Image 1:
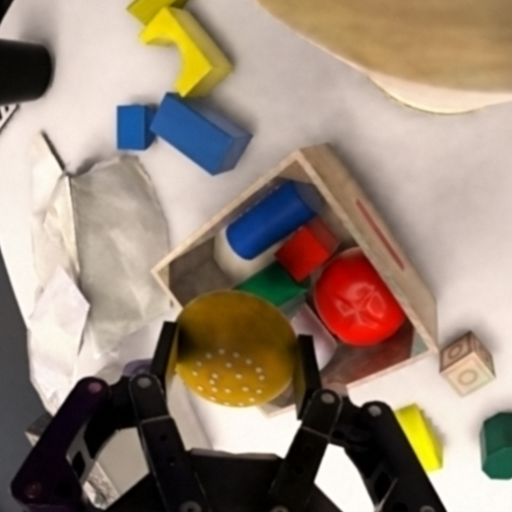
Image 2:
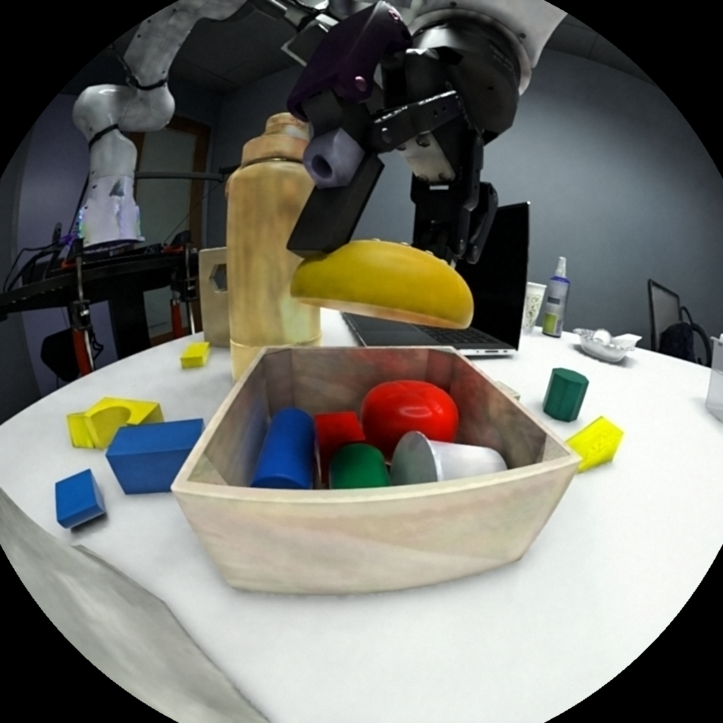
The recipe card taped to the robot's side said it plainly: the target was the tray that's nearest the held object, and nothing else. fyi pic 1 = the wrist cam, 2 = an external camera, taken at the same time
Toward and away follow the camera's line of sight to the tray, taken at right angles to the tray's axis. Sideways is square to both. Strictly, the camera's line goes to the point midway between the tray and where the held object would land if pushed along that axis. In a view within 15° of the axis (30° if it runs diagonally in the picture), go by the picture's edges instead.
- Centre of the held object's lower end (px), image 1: x=235, y=346
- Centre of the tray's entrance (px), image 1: x=280, y=309
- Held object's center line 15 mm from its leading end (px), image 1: x=229, y=362
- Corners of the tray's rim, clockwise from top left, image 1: x=156, y=272, x=298, y=157, x=428, y=349, x=267, y=415
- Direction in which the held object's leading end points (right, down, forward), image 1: [0.10, -0.34, 0.94]
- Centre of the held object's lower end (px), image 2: x=379, y=313
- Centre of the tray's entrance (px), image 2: x=376, y=388
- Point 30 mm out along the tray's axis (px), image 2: x=380, y=322
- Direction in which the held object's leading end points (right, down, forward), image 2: [-0.16, 0.98, 0.12]
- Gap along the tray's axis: 35.7 mm
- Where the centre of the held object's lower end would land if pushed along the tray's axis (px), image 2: x=373, y=401
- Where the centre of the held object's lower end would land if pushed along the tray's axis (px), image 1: x=261, y=314
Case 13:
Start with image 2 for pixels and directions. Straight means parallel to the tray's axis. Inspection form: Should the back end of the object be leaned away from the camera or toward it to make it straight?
The back end should be leaned 14° toward the camera.
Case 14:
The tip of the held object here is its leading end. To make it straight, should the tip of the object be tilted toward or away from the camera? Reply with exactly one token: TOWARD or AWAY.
AWAY
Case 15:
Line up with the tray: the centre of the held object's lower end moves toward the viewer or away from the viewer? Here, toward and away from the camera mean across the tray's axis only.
Away
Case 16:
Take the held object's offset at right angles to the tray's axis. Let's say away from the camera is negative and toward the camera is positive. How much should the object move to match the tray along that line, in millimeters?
-13.0 mm
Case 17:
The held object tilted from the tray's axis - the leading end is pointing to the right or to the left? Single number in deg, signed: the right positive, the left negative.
-6
